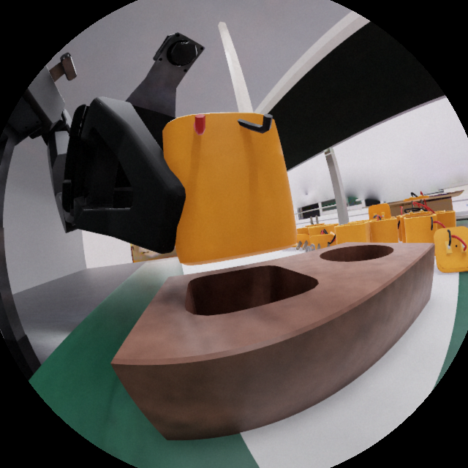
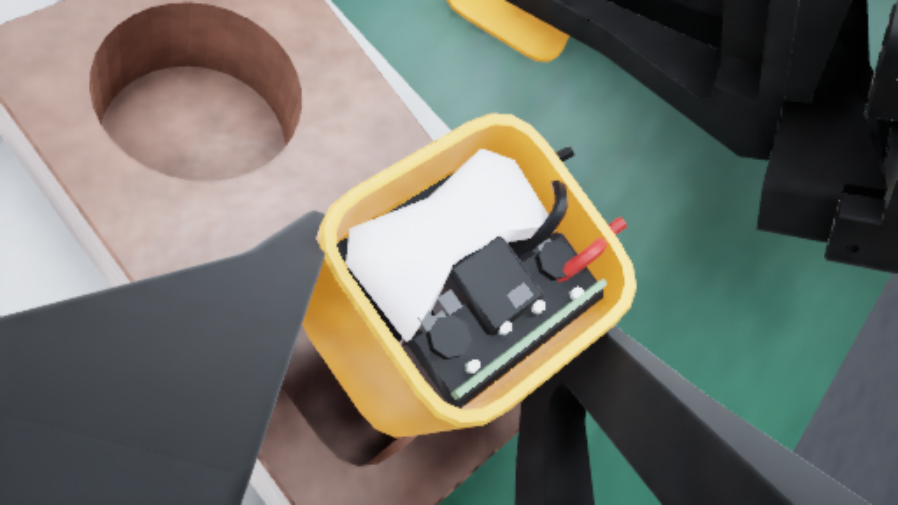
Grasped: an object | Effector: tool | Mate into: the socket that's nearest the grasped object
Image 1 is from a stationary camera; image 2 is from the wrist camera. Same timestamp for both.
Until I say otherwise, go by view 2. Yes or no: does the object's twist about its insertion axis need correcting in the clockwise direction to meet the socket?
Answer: No
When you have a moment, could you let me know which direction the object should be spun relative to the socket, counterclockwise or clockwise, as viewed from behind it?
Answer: Counterclockwise
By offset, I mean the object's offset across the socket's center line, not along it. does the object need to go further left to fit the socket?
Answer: yes
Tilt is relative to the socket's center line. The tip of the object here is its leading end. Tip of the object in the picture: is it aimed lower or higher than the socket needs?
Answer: higher
